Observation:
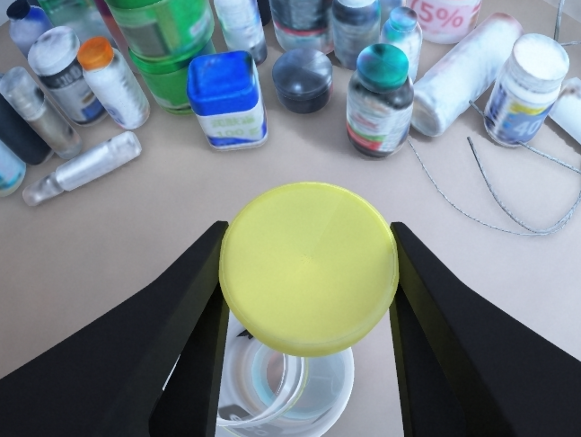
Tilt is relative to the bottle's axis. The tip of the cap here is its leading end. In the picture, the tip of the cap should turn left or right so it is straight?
right

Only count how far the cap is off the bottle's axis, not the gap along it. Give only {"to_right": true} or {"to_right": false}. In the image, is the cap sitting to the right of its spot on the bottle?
{"to_right": true}

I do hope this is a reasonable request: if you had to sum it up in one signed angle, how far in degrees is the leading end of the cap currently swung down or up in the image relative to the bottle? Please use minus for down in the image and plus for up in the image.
-2.0°

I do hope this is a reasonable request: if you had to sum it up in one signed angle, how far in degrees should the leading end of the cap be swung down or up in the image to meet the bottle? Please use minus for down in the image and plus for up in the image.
+2.0°

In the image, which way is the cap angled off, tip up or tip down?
Tip down

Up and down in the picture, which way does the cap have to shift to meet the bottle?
Down
